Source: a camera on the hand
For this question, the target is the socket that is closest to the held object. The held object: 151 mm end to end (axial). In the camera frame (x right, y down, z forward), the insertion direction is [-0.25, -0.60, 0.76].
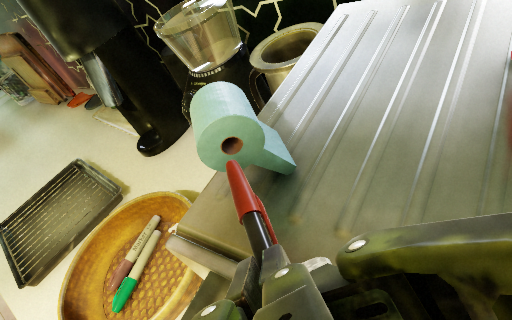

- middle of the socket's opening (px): (231, 145)
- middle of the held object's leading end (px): (231, 163)
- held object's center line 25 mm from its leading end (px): (244, 198)
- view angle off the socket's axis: 37 degrees
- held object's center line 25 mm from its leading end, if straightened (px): (241, 196)
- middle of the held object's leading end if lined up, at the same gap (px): (236, 159)
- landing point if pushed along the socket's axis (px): (227, 149)
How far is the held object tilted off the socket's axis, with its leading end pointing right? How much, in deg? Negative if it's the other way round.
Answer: -2
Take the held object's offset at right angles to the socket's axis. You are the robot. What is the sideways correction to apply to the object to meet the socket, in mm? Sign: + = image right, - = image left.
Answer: +3 mm
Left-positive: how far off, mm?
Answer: 3 mm
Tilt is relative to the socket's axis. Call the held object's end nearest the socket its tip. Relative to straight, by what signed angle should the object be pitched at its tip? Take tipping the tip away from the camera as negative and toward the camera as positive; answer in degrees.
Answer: -4°
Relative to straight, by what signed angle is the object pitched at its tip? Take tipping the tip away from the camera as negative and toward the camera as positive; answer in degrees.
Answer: +4°
